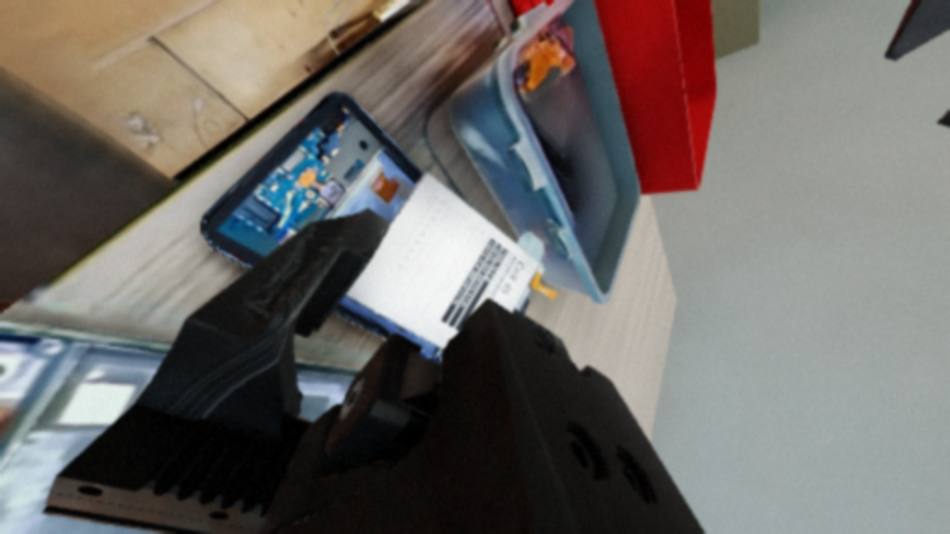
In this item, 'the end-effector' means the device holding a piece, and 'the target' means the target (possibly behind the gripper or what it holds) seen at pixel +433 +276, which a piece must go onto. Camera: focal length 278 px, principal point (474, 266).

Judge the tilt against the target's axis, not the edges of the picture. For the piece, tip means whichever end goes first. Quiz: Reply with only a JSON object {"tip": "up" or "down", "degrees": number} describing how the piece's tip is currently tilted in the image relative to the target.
{"tip": "up", "degrees": 3}

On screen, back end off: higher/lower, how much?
Lower, 3°

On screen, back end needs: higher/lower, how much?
Higher, 3°

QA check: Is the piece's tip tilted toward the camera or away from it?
The tip is tilted 21° away from the camera.

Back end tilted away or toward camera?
toward

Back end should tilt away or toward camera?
away
